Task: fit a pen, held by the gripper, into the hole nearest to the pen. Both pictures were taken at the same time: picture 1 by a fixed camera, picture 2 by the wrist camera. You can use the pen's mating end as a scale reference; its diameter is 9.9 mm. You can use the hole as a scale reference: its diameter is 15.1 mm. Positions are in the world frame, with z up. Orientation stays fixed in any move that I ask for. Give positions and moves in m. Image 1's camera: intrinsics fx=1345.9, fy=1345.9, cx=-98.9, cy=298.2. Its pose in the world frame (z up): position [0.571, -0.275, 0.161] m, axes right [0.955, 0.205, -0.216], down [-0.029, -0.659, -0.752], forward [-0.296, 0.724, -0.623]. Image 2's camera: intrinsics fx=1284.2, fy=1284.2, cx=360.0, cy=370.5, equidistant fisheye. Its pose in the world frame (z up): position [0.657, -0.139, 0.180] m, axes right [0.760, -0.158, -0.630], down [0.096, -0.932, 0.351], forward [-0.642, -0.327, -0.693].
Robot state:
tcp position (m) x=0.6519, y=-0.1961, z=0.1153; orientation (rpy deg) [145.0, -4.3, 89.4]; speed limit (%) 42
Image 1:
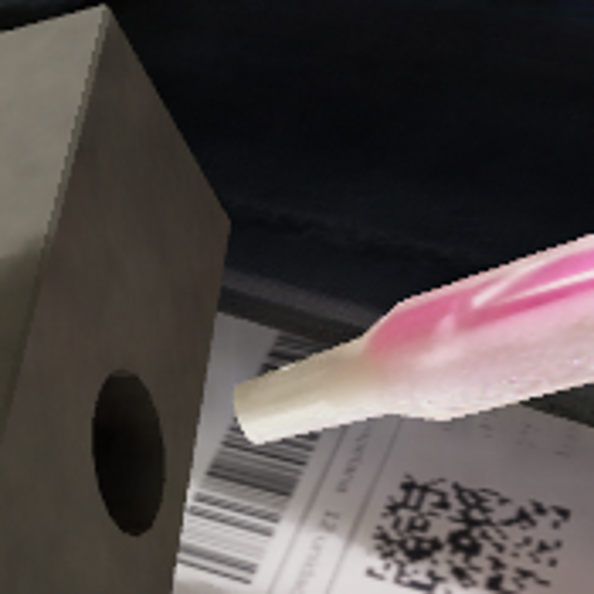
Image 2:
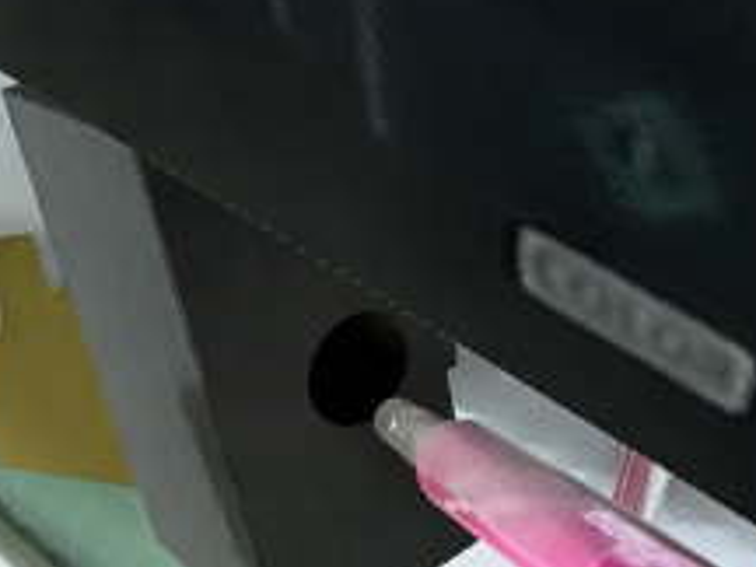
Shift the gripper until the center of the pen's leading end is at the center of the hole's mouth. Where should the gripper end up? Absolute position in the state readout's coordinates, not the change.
x=0.6410, y=-0.1939, z=0.1080
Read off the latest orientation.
[145.0, -4.3, 89.4]
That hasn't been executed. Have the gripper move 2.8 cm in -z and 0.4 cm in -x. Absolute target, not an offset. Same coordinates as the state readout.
x=0.6479, y=-0.1961, z=0.0873
